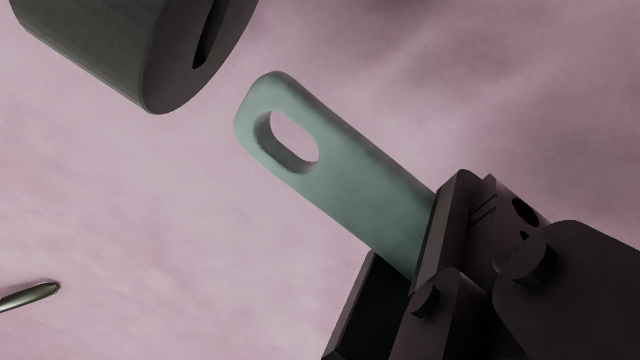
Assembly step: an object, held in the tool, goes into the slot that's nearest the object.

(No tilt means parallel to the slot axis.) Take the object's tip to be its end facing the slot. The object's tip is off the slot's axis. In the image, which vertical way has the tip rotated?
Up

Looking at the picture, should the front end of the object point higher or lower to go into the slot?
lower

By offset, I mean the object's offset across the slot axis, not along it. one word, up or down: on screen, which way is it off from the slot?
down

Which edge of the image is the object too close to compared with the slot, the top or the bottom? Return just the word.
bottom

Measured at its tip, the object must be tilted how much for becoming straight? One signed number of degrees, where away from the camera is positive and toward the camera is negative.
-8°

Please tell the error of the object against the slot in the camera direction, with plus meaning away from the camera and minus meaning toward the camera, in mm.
+3 mm

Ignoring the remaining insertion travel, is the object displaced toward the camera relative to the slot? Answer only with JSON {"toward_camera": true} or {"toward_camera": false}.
{"toward_camera": false}

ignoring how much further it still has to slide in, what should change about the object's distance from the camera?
make it closer
